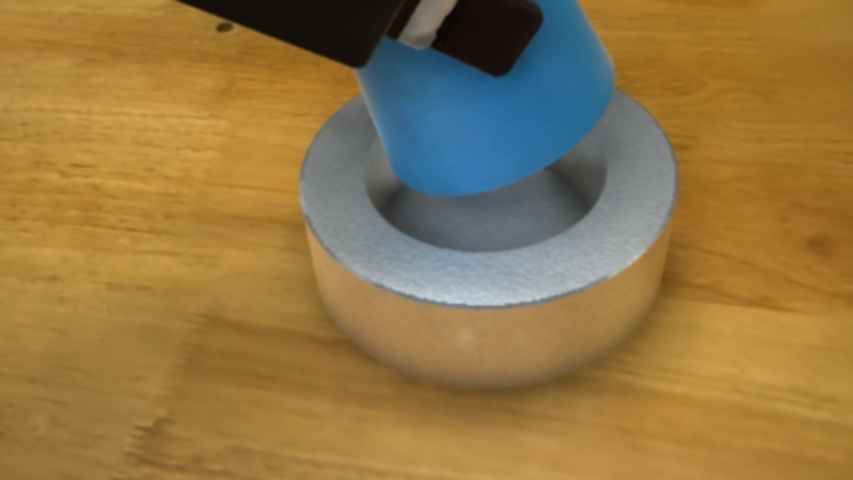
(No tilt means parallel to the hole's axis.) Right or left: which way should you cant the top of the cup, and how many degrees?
Right, 21 degrees

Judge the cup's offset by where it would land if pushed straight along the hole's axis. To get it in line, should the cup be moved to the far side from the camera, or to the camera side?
To the camera side, 9.2 mm.

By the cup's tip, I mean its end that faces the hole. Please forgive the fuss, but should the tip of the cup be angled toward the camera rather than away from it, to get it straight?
No

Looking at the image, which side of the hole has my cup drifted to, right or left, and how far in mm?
Right, 4.6 mm

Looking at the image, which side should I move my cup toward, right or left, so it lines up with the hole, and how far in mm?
Left, 4.6 mm

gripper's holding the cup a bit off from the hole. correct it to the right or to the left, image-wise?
to the left
